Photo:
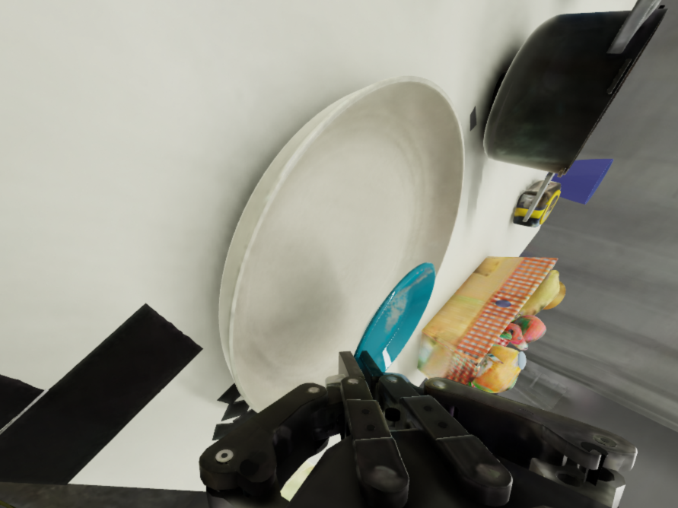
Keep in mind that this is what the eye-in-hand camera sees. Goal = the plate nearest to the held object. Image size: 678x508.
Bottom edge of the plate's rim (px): (300, 418)
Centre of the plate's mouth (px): (372, 289)
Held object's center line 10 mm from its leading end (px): (394, 331)
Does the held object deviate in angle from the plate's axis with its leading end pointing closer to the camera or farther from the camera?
Closer
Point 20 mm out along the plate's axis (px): (395, 300)
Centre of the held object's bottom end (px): (381, 324)
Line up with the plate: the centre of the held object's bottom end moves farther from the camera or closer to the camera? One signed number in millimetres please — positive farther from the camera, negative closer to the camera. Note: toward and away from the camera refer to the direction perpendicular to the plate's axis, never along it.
13.6
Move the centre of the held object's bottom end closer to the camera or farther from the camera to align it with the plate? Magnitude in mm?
Farther, 13.6 mm
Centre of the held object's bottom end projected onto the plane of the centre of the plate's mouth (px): (352, 308)
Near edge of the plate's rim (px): (262, 220)
